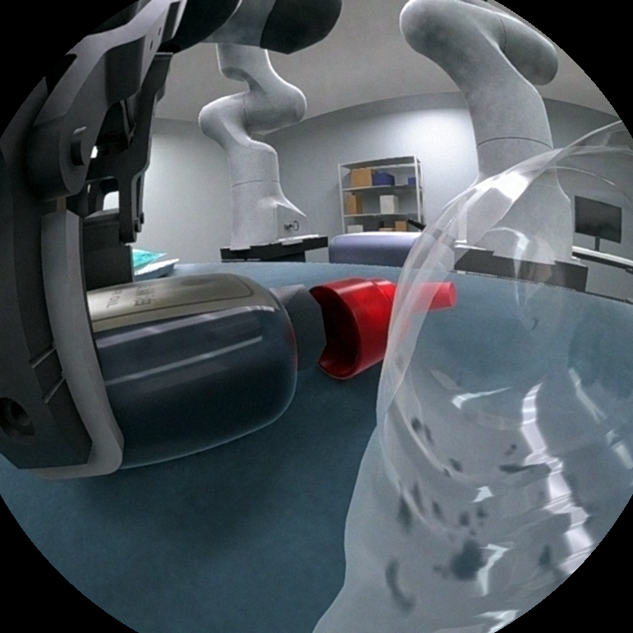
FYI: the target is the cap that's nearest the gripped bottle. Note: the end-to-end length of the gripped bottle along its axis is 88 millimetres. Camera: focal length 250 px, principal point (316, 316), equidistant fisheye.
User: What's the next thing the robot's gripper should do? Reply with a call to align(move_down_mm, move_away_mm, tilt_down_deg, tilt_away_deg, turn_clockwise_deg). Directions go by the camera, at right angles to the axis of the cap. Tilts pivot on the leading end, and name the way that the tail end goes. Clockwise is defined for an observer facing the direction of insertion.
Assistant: align(5.1, -0.5, 5, 2, 0)
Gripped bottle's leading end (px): (300, 325)
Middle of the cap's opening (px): (326, 333)
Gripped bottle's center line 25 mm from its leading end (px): (221, 342)
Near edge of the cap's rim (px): (353, 325)
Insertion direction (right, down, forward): [0.80, -0.25, 0.55]
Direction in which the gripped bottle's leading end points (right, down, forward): [0.81, -0.16, 0.56]
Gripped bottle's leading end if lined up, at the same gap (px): (306, 341)
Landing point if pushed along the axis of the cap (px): (320, 319)
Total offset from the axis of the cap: 5.1 mm
